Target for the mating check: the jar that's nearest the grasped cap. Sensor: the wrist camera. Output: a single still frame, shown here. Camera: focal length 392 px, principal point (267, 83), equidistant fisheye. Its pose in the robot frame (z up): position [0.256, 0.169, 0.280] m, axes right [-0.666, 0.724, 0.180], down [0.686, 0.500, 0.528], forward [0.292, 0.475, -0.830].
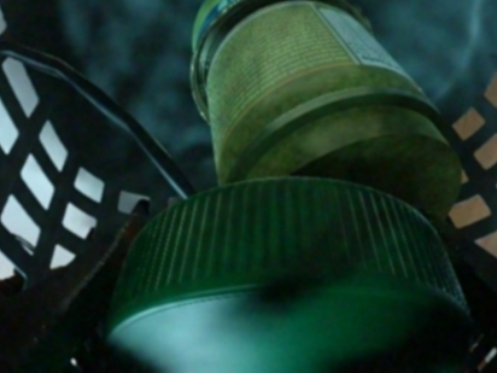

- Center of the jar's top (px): (360, 226)
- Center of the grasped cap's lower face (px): (285, 301)
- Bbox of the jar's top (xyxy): [242, 134, 463, 286]
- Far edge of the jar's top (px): (368, 275)
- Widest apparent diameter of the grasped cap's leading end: 319 px
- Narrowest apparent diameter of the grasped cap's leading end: 192 px
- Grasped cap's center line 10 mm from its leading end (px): (287, 342)
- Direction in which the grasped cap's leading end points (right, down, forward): [0.00, -0.39, 0.92]
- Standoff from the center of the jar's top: 17.6 mm
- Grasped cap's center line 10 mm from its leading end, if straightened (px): (296, 345)
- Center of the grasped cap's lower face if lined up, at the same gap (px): (385, 285)
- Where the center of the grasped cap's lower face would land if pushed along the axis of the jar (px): (270, 235)

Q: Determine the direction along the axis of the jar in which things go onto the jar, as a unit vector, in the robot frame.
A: [0.00, 0.00, -1.00]

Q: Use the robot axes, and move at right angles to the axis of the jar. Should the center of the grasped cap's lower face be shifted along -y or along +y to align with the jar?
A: +y

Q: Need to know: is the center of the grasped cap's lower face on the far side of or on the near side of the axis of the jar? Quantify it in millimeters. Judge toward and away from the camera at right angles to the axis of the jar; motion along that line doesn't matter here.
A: 9.0 mm to the near side

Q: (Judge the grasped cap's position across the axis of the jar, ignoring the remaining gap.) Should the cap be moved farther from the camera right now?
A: Yes

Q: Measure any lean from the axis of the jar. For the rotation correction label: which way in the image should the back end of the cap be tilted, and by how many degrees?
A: Right, 7°

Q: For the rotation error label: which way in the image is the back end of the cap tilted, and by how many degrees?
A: Left, 7°

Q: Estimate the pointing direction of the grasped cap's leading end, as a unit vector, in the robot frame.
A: [0.00, 0.25, -0.97]

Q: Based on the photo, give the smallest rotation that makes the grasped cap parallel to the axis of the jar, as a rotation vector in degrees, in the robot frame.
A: [-14, 0, 0]

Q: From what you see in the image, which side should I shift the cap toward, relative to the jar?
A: The right

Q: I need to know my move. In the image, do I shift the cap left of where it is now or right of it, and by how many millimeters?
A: Right of it, 21.2 mm

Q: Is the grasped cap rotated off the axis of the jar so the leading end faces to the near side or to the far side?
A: Far side

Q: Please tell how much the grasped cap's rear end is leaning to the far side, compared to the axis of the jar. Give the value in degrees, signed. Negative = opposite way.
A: -12
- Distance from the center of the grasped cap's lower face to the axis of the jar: 23.0 mm
